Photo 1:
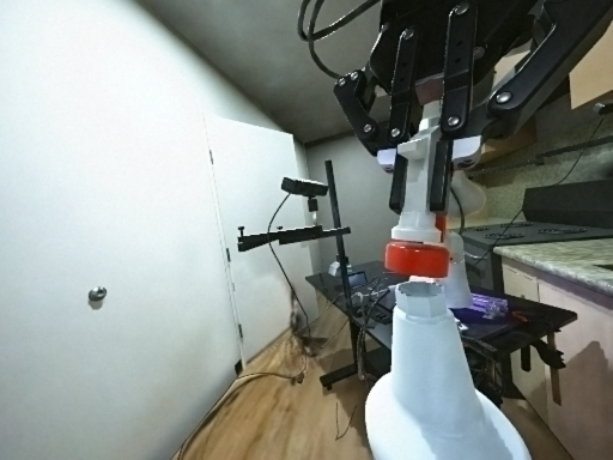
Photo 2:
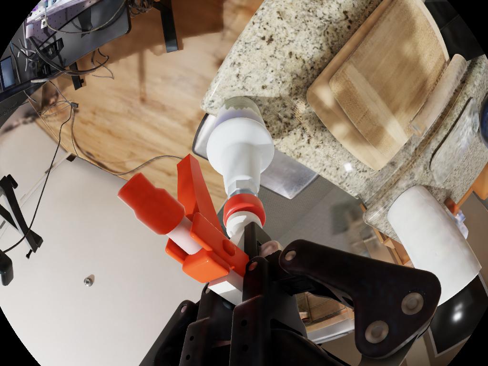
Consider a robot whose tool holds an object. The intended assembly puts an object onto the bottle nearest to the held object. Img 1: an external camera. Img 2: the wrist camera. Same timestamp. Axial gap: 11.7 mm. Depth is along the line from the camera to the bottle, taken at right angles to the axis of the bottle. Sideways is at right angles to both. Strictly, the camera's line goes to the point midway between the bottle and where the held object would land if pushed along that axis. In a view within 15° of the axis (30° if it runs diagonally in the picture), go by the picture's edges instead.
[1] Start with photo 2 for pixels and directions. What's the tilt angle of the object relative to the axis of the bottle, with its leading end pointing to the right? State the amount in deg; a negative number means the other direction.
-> -2
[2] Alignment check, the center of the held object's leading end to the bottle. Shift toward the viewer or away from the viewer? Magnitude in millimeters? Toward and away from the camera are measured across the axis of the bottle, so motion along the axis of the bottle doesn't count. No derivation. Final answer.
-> toward, 1.9 mm
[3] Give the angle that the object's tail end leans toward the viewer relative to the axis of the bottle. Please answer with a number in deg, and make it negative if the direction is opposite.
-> 11
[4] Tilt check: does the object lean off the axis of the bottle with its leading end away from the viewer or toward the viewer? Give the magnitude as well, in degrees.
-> away, 11°
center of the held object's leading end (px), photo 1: (414, 270)
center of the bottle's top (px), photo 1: (419, 288)
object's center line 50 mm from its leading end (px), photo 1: (421, 185)
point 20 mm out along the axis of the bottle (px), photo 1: (415, 255)
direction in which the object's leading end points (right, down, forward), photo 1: [-0.06, 1.00, 0.05]
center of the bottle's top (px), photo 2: (242, 199)
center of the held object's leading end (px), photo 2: (243, 210)
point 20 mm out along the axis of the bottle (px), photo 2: (243, 216)
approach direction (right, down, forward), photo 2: [-0.04, -0.61, 0.79]
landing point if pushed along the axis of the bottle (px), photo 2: (243, 201)
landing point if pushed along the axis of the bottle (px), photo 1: (416, 289)
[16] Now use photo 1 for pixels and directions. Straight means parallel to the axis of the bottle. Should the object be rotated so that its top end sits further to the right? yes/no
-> no
